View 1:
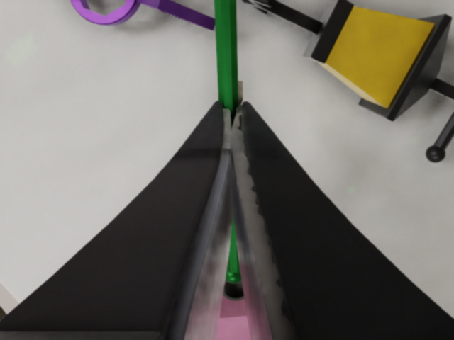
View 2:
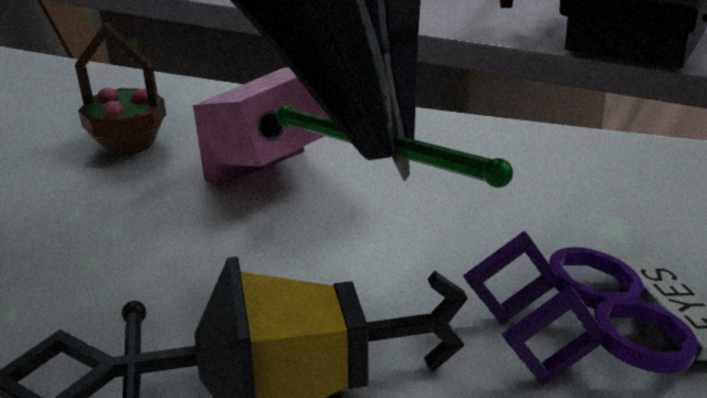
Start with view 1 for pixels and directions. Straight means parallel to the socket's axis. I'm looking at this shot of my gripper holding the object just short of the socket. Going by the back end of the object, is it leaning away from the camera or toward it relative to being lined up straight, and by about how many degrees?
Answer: Away from the camera, 9.6°
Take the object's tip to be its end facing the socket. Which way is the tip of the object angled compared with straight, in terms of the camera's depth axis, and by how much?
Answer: Toward the camera, 9.6°
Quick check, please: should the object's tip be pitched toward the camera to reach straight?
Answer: No
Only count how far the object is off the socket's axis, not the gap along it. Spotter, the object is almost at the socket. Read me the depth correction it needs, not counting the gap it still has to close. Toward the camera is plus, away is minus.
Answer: -2.8 mm
